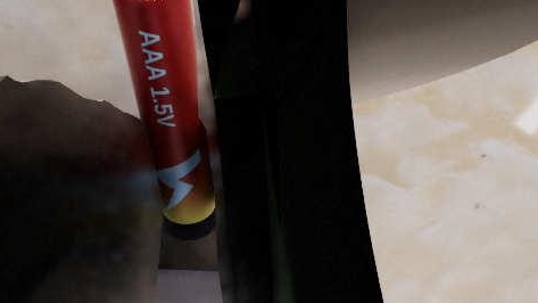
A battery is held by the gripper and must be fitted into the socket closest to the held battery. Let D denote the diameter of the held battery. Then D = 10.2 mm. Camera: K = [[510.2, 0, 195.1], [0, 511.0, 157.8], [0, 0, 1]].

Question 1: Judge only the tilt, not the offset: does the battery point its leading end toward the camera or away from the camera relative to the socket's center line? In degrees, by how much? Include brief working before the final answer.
Leading end at (189, 204)
30 mm back along its center line: (164, 67)
If it were straight, that would be at (194, 71)
The difference has a component of 4.1 px away from the camera
At about 4.12 px/mm, that's 4.1 / 4.12 = 1.0 mm
Its back end leans asin(1.0 / 30) = 2° that way, so its leading end points toward the camera
Answer: Toward, 2 degrees
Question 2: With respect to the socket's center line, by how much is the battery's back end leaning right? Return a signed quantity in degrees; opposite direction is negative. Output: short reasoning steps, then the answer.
Leading end at (189, 204)
30 mm back along its center line: (164, 67)
If it were straight, that would be at (194, 71)
The difference has a component of 30.0 px left
At about 6.95 px/mm, that's 30.0 / 6.95 = 4.3 mm
Its back end leans asin(4.3 / 30) = 8° that way, so its leading end points right
Answer: -8
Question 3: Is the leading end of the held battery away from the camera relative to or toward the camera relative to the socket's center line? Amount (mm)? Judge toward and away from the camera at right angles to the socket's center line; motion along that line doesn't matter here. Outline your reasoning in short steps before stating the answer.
Leading end at (189, 204), socket at (188, 216)
Gap along the axis ≈ 5.7 mm
Pushed straight in, it lands at (188, 223)
Its miss has a component of 7.2 px toward the camera
Scale that way ≈ 4.12 px/mm
Offset = 7.2 / 4.12 = 1.7 mm
Answer: Toward, 1.7 mm
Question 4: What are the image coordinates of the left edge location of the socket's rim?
(158, 215)
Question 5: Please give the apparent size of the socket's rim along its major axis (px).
59 px
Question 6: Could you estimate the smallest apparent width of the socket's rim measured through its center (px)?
46 px
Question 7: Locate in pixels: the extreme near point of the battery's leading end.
(188, 226)
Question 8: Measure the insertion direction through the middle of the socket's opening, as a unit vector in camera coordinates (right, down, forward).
[-0.03, 0.70, 0.71]
